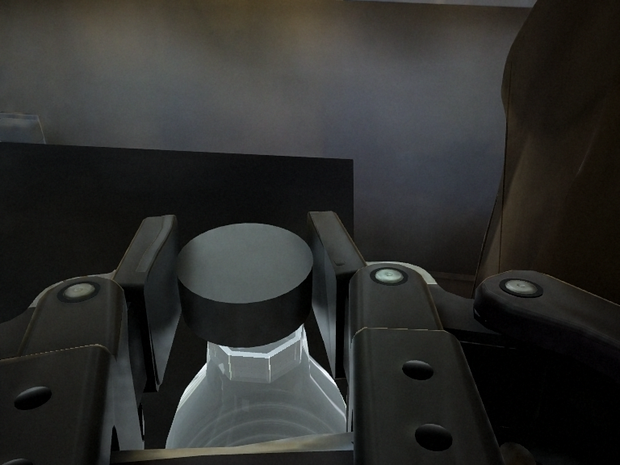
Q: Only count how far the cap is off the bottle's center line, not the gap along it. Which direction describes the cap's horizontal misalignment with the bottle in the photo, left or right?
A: Left
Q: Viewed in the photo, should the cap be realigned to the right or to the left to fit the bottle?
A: Right
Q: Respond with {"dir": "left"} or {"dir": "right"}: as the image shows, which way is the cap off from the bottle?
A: {"dir": "left"}
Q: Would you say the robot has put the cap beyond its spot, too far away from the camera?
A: No
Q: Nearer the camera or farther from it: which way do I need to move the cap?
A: Farther from it.
